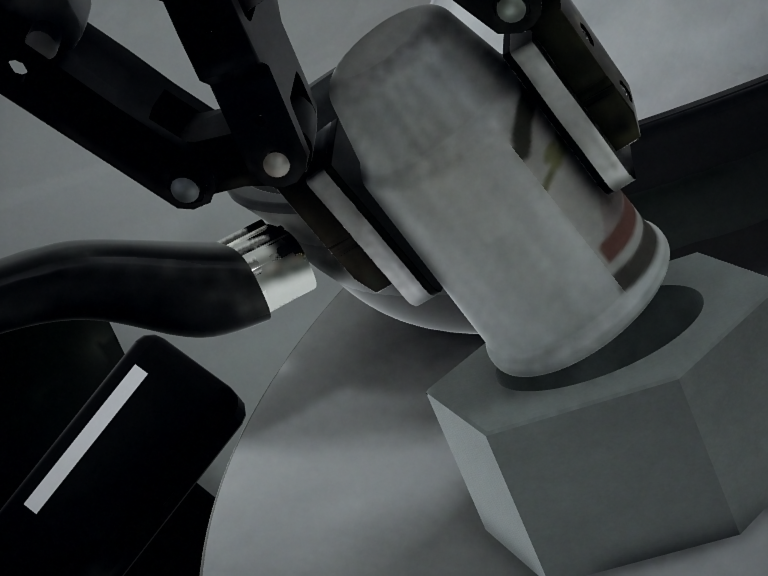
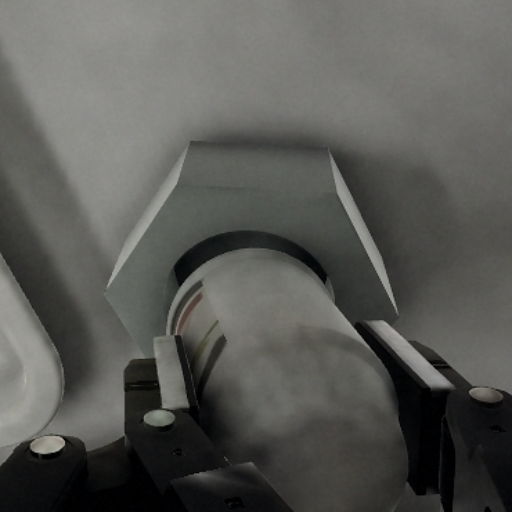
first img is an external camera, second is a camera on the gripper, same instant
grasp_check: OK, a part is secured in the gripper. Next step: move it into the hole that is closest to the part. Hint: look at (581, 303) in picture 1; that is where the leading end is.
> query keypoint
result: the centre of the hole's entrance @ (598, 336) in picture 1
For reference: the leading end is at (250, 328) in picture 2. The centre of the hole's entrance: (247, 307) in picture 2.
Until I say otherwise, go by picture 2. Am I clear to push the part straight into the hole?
Not yet. Swing the part's rear end 12° to the left and 13° away from the viewer, pivoting on its leading end. Shift the part 1 mm to the left and 2 mm toward the viewer. Then slide it straight in.
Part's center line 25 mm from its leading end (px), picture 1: (513, 215)
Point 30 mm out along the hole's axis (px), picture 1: (545, 207)
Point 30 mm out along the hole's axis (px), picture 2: (243, 374)
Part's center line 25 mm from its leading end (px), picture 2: (270, 367)
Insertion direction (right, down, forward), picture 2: [0.16, -0.44, 0.89]
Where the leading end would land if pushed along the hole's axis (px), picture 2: (250, 312)
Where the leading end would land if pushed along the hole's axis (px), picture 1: (594, 334)
